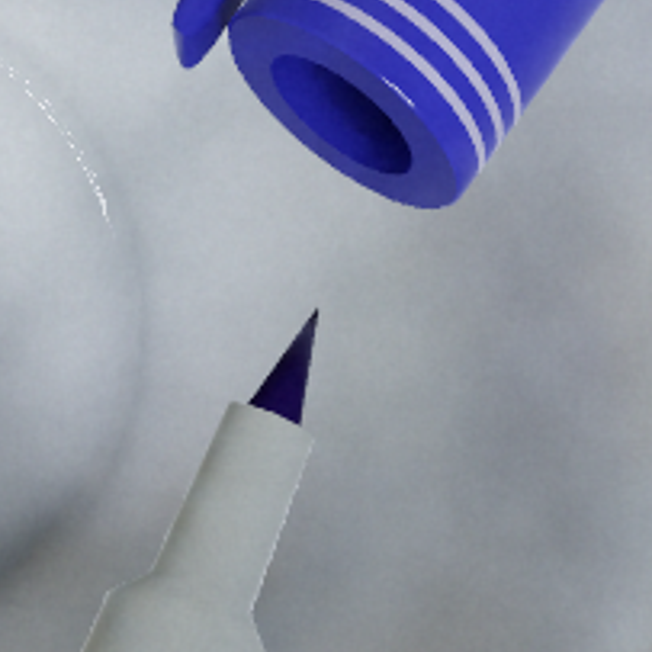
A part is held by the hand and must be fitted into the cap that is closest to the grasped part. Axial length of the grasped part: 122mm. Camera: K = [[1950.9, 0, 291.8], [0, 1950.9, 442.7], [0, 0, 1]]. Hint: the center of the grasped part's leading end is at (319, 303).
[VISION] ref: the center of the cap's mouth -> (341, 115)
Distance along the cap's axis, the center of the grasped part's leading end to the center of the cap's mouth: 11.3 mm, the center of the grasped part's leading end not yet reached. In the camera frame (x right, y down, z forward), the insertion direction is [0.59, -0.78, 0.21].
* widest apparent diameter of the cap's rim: 175 px
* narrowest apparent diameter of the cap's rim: 61 px
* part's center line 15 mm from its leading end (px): (226, 530)
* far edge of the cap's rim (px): (324, 140)
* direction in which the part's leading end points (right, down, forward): [0.37, -0.91, 0.20]
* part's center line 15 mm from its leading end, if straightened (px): (170, 498)
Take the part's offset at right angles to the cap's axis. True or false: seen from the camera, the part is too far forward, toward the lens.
True
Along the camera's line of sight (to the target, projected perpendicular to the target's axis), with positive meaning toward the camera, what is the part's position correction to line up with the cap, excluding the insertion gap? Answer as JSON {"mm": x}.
{"mm": -2.9}
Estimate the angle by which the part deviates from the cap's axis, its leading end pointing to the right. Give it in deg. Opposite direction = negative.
-14.3
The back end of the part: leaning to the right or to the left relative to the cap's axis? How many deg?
14.3° right
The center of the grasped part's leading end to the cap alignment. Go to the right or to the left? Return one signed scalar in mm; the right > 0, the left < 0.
-6.0
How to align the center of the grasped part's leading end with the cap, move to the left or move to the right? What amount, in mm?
6.0 mm left
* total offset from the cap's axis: 6.6 mm
